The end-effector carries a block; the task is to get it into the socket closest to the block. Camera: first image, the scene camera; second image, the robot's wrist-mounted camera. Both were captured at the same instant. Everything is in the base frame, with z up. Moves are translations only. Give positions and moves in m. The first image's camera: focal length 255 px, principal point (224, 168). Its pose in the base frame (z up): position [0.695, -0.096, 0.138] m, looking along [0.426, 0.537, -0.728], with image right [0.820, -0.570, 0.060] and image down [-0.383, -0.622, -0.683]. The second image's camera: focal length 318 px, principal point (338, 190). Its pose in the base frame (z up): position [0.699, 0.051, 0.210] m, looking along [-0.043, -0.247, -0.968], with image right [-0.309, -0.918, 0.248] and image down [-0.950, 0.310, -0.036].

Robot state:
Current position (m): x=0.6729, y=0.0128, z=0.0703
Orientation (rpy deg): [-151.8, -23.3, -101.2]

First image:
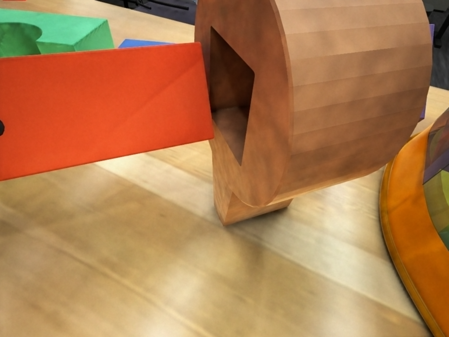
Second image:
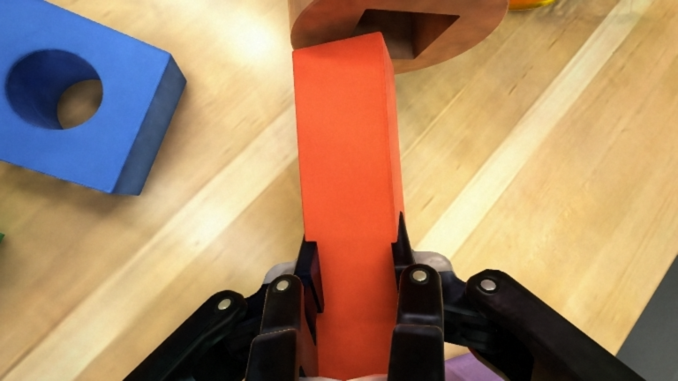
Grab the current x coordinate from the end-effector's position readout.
0.6729
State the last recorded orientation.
[-151.8, -23.3, -101.2]
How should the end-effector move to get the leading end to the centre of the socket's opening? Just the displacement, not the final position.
x=0.0011, y=-0.0202, z=0.0084
